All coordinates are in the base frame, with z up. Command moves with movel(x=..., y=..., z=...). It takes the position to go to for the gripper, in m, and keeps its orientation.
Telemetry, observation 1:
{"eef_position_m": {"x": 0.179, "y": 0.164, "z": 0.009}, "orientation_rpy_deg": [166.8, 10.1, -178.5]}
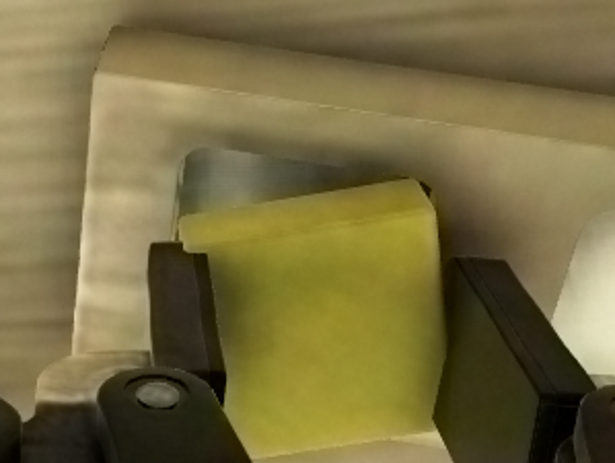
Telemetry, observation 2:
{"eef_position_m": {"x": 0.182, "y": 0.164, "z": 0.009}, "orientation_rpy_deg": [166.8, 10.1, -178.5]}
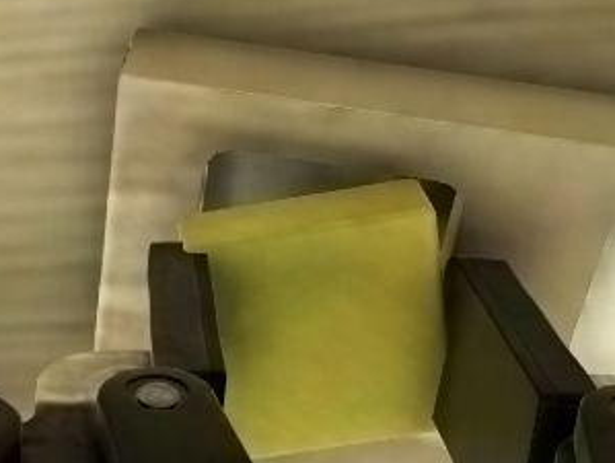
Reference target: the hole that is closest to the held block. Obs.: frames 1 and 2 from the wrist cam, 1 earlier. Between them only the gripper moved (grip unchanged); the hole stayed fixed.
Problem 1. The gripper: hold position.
movel(x=0.182, y=0.164, z=0.009)
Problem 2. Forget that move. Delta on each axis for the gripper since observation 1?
{"x": 0.003, "y": 0.000, "z": 0.000}
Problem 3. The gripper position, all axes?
{"x": 0.182, "y": 0.164, "z": 0.009}
